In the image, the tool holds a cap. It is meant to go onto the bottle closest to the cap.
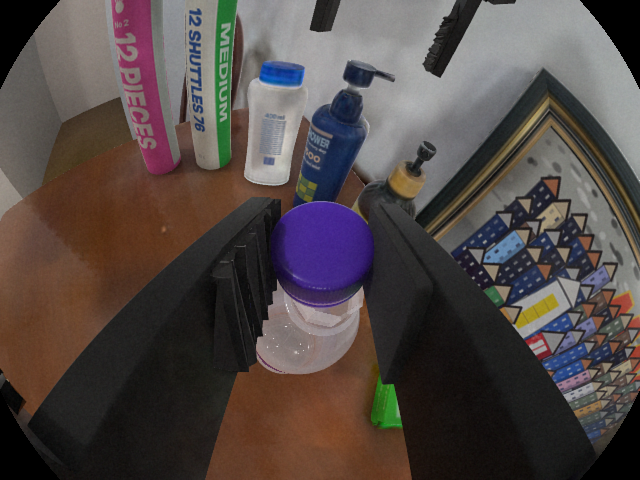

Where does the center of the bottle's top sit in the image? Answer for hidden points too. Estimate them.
(332, 285)

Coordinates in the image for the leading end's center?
(321, 266)

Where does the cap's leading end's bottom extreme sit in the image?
(321, 309)

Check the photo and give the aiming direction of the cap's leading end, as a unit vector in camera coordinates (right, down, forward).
[-0.03, 0.54, 0.84]

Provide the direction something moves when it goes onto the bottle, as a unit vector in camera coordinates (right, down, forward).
[-0.23, 0.50, 0.84]

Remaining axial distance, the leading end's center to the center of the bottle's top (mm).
3.9 mm

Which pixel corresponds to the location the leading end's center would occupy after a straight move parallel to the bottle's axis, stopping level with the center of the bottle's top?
(318, 270)

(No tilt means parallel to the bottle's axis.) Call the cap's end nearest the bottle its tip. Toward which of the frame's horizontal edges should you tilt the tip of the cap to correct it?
Toward the top edge

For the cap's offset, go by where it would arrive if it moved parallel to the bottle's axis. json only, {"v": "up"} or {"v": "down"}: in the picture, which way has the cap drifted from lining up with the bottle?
{"v": "up"}

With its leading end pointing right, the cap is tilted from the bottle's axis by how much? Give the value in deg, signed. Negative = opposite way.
11.4

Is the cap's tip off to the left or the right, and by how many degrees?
The right, 11.4°

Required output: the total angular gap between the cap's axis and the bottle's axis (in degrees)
11.6°

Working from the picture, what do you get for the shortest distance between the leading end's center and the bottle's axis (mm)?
7.2 mm
